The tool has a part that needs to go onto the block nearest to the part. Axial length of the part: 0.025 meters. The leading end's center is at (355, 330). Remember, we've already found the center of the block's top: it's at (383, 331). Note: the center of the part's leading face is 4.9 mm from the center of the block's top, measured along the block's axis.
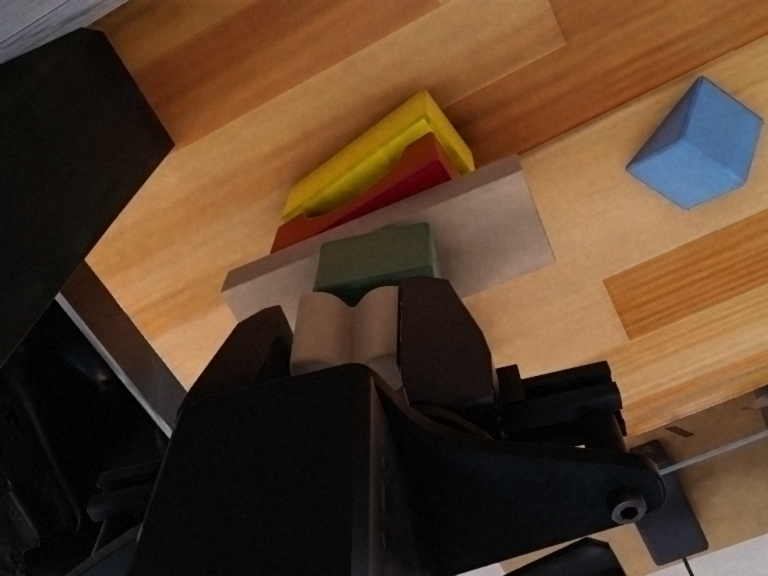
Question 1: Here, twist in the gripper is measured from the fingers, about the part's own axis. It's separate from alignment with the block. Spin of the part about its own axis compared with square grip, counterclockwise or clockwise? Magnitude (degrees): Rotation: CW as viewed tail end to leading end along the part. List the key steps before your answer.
Across its leading end, its midline runs from (304, 333) to (408, 327)
Square in the fingers, that would run from (306, 342) to (406, 318)
So it's rolled about 12° clockwise
Final answer: Clockwise, 12°

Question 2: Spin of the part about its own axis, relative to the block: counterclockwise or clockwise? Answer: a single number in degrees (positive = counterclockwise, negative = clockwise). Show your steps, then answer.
Across its leading end, its midline runs from (304, 333) to (408, 327)
Matched to the block, that would run from (305, 339) to (407, 321)
So it's rolled about 8° clockwise
Final answer: -8

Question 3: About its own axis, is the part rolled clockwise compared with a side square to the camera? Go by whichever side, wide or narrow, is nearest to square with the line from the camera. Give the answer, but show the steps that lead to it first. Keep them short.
Across its leading end, its midline runs from (304, 333) to (408, 327)
Square to the camera, that would run from (303, 329) to (407, 332)
So it's rolled about 6° counterclockwise
Final answer: No

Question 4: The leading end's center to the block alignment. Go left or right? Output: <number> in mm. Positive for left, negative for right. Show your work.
Leading end at (355, 330), block at (383, 331)
Gap along the axis ≈ 4.9 mm
Pushed straight on, it lands at (356, 320)
Its miss has a component of 27.1 px left
Scale that way ≈ 4.16 px/mm
Offset = 27.1 / 4.16 = 6.5 mm
Final answer: -6.5

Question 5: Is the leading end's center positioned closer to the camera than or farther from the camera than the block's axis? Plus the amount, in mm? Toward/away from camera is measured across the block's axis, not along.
Closer, 2.9 mm

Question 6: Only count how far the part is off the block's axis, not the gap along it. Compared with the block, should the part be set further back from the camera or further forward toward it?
Further back

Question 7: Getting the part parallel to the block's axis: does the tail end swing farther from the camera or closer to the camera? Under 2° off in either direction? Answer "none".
Closer

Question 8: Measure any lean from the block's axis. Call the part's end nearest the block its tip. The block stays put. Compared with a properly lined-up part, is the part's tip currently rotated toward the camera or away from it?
The tip is rotated 5° toward the camera.

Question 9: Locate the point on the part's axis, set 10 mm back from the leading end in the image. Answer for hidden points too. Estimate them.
(355, 357)

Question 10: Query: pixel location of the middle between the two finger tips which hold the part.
(355, 331)

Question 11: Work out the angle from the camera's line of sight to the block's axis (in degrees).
31°

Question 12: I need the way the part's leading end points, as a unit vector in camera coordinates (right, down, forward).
[-0.01, -0.55, 0.84]

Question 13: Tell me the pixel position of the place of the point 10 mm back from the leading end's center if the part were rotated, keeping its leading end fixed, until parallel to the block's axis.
(354, 353)

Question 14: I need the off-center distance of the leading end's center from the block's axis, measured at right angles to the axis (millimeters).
7.1 mm
